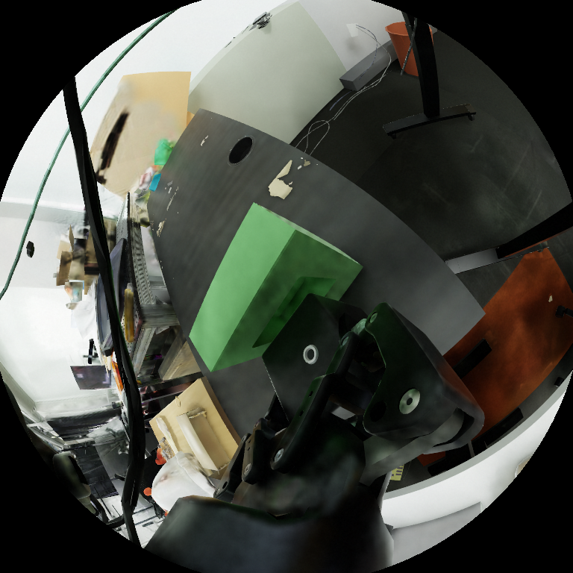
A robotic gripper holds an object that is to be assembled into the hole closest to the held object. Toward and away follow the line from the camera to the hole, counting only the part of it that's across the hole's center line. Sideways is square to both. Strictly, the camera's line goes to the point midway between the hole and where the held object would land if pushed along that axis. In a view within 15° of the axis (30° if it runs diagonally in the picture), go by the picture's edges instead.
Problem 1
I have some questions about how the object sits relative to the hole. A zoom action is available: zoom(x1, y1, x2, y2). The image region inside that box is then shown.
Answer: zoom(190, 190, 390, 390)
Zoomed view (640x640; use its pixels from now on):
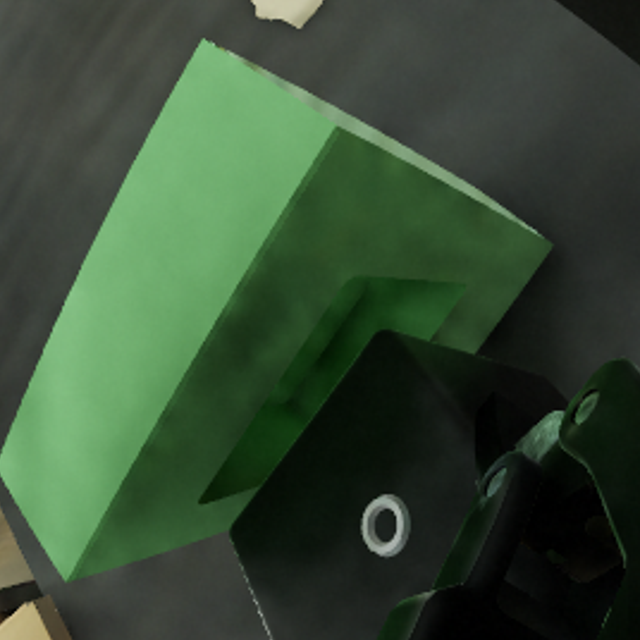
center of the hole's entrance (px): (344, 387)
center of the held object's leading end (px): (393, 449)
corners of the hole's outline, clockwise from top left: (356, 264), (469, 285), (337, 463), (194, 506)
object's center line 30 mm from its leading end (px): (446, 530)
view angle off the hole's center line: 70 degrees
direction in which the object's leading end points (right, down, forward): [-0.38, -0.56, 0.74]
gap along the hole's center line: 20.8 mm
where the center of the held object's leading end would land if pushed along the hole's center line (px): (343, 401)

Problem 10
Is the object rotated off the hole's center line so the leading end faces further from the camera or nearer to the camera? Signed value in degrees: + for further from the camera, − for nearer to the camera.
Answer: 21

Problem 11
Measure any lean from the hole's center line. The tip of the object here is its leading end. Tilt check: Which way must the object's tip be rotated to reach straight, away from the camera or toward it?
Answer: The tip must be rotated 21° toward the camera.

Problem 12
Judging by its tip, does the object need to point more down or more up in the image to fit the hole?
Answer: down

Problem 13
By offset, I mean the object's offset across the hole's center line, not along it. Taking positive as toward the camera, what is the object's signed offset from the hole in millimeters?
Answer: -6.9 mm
